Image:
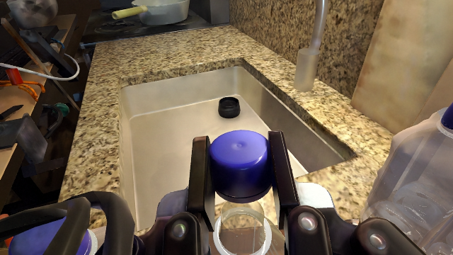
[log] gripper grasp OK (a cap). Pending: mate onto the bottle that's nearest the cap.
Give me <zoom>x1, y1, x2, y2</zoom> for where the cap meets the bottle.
<zoom>190, 125, 320, 255</zoom>
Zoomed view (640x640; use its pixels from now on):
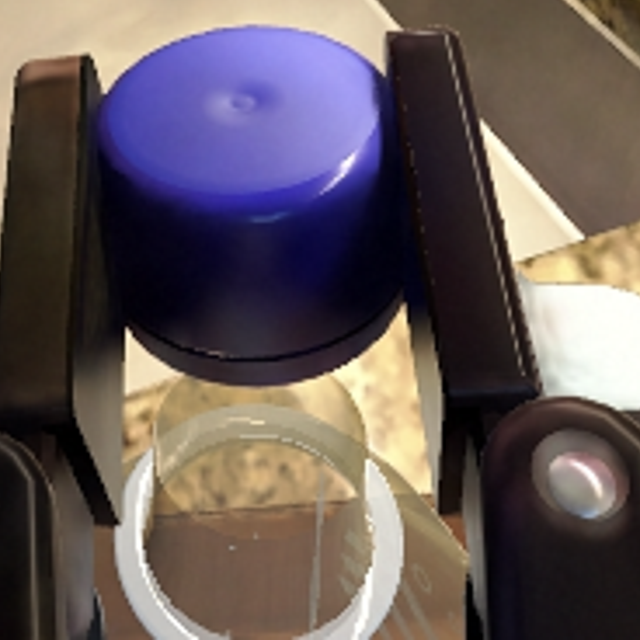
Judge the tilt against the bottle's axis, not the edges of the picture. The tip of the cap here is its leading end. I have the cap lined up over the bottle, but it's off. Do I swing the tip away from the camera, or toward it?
Away from the camera.
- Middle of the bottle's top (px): (258, 436)
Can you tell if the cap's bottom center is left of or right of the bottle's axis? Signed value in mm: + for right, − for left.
0
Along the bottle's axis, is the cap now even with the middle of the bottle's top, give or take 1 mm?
No
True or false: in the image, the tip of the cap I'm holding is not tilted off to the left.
True
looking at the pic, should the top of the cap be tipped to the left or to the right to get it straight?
right
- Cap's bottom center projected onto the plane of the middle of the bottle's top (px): (258, 390)
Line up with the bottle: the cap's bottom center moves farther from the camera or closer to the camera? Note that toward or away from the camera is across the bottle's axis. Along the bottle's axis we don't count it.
Closer
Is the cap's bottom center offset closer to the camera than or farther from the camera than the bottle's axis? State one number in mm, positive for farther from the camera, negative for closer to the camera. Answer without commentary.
6
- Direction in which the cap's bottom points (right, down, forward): [0.10, 0.84, 0.54]
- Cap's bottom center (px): (259, 274)
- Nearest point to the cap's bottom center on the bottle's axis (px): (259, 319)
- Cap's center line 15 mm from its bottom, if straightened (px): (260, 166)
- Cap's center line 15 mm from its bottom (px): (248, 159)
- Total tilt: 5.5 deg
